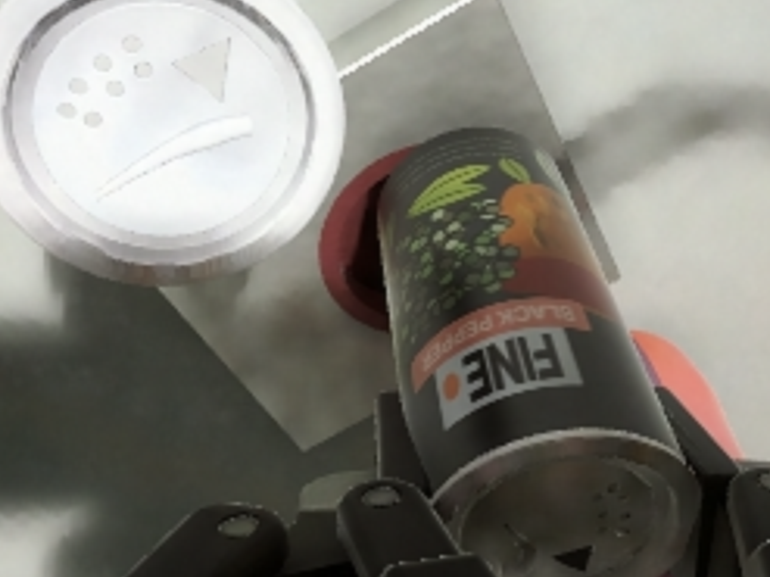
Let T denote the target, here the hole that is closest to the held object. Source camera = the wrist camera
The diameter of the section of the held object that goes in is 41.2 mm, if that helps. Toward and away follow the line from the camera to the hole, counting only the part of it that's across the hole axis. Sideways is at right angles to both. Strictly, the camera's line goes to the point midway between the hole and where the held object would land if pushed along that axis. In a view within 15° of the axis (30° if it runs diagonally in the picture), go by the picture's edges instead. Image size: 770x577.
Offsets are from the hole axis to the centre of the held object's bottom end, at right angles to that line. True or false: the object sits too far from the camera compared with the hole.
False
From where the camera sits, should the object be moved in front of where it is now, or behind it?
behind
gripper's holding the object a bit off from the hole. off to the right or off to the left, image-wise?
to the right
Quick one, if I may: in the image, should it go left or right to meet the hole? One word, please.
left
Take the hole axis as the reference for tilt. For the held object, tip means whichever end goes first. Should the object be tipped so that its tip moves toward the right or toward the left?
Its tip should move toward the left.
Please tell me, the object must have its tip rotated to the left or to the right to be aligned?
To the left.
